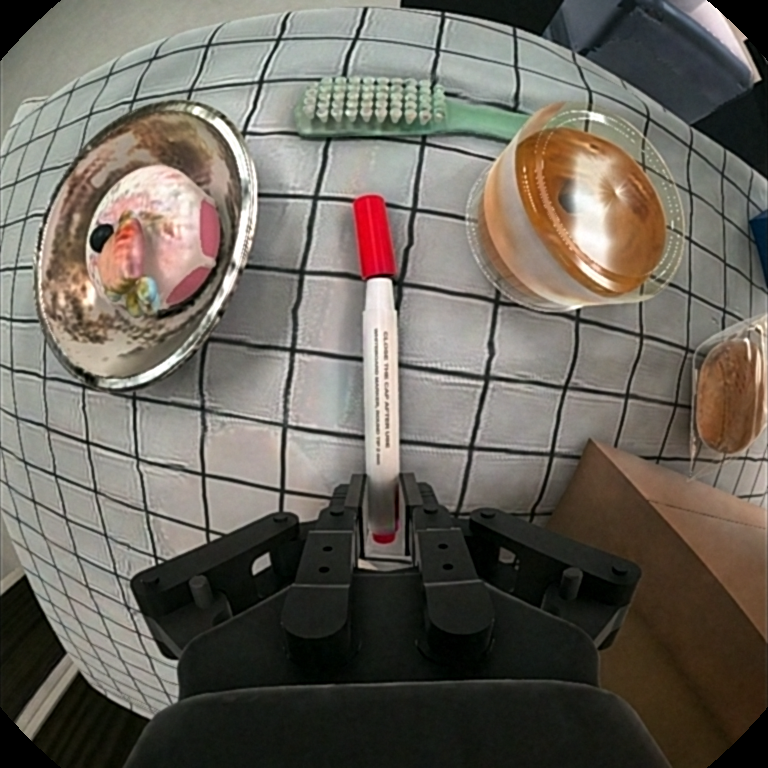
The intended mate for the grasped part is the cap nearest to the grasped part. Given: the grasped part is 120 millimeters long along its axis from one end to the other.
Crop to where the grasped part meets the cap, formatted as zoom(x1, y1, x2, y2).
zoom(300, 250, 450, 400)
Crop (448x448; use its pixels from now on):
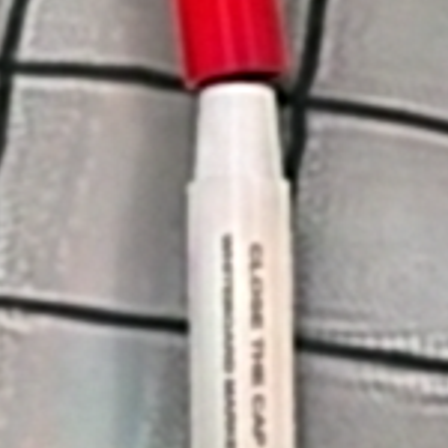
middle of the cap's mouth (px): (238, 79)
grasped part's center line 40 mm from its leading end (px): (241, 361)
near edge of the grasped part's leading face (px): (236, 82)
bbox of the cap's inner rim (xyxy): [193, 70, 282, 88]
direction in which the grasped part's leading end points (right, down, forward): [-0.02, -1.00, -0.04]
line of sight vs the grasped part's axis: 75°
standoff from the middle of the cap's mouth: 2 mm
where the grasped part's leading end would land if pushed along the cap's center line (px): (235, 78)
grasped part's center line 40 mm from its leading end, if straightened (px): (275, 356)

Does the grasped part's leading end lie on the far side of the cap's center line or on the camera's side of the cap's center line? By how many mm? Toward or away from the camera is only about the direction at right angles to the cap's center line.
Unclear from this view: probably between 13 mm to the camera's side and 0 mm. I'd look again from closer, or from another side.

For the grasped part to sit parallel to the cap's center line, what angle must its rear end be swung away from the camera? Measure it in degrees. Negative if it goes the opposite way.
+7
